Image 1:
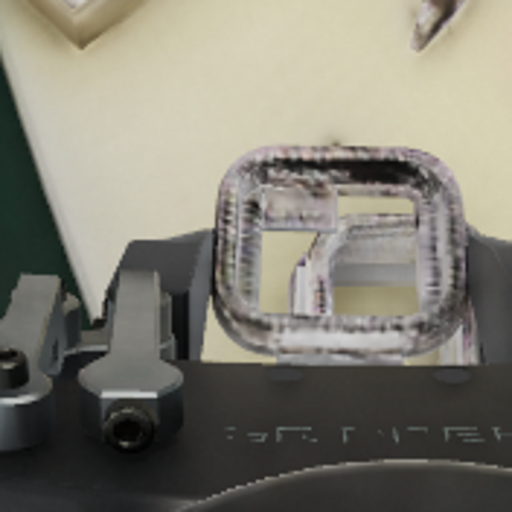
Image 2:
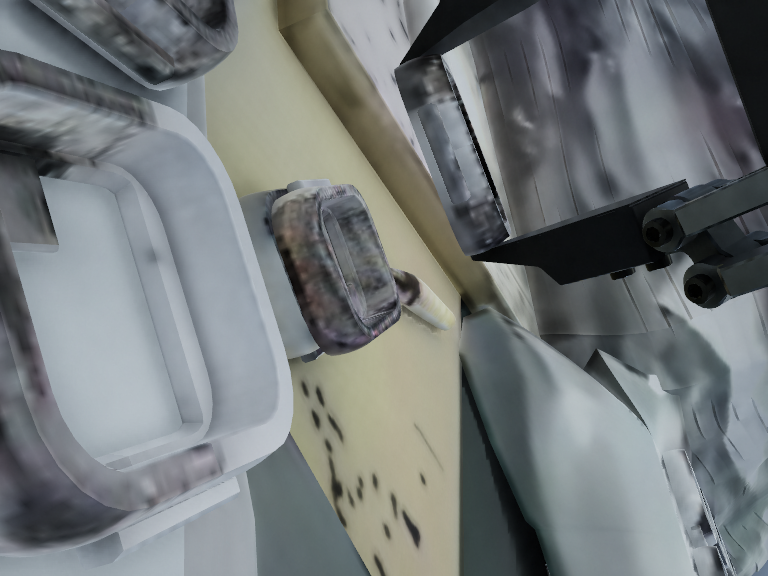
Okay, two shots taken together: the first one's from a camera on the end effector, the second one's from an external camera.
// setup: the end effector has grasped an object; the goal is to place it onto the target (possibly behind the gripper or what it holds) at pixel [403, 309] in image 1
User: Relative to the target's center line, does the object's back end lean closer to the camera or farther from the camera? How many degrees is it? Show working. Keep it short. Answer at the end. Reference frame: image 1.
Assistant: If it were straight, the object would be seen about 21° from end-on
It's seen about 27° from end-on
Its back end leans 27 - 21 = 6° farther from the camera, so its leading end points closer to the camera
Answer: farther, 6°
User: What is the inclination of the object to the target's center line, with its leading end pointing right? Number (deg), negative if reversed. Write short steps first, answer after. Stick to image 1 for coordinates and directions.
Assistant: Leading end at [338, 261]
10 mm back along its center line: [341, 238]
If it were straight, that would be at [342, 242]
The difference has a component of 2.2 px left
At about 5.19 px/mm, that's 2.2 / 5.19 = 0.4 mm
Its back end leans asin(0.4 / 10) = 2° that way, so its leading end points right
Answer: 2
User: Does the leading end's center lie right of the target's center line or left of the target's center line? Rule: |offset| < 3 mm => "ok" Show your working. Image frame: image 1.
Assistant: Leading end at [338, 261], target at [403, 309]
Gap along the axis ≈ 26.6 mm
Pushed straight on, it lands at [331, 304]
Its miss has a component of 71.3 px left
Scale that way ≈ 4.53 px/mm
Offset = 71.3 / 4.53 = 15.7 mm
Answer: left
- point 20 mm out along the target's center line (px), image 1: [414, 278]
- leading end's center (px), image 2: [435, 164]
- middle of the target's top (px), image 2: [362, 257]
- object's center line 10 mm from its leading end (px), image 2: [471, 149]
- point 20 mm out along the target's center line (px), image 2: [432, 232]
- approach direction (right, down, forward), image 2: [-0.91, 0.32, 0.28]
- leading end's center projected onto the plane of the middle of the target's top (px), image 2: [342, 199]
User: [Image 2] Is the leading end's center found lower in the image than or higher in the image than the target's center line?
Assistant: higher
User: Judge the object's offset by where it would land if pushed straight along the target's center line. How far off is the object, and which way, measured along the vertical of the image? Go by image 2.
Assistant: 16.0 mm toward the top
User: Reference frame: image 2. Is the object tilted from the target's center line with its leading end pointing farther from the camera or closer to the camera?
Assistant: closer
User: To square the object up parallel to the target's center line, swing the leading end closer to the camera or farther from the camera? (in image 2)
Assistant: farther
